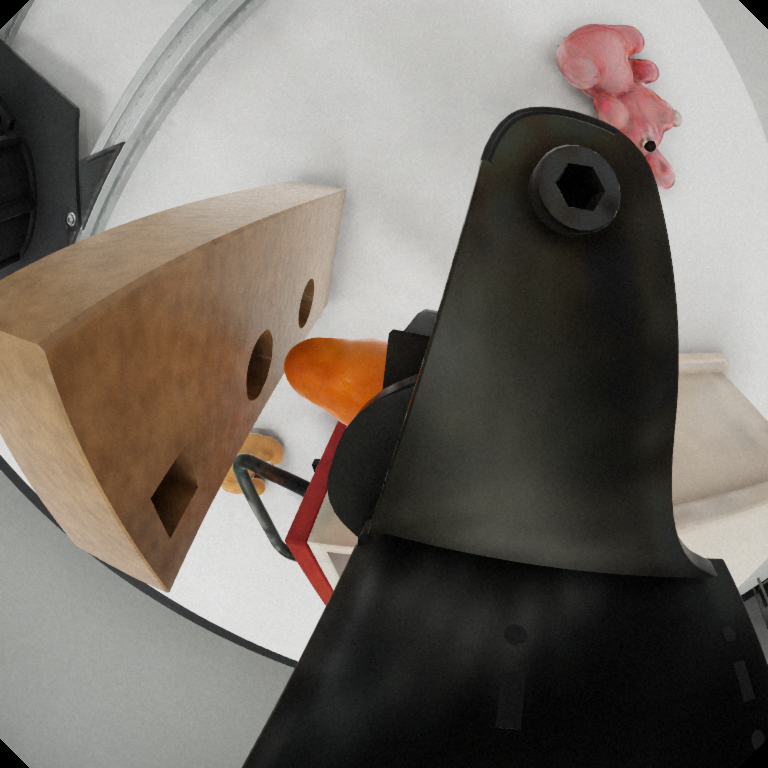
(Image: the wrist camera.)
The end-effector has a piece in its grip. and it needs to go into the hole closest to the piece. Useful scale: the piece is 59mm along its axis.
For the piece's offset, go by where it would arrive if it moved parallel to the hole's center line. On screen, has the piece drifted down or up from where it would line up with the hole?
Up
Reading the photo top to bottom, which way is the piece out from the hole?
Toward the top
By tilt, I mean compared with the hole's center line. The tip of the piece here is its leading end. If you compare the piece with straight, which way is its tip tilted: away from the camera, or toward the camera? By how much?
Away from the camera, 8.6 degrees
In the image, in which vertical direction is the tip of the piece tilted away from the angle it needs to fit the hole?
Up
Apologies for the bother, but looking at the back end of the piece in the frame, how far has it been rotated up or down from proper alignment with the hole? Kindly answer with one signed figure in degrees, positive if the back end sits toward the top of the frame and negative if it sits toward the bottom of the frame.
-4.9°
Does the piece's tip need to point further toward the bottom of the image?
Yes
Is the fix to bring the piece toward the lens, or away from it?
Toward the lens, 1.8 mm.
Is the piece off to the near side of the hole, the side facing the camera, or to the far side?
far
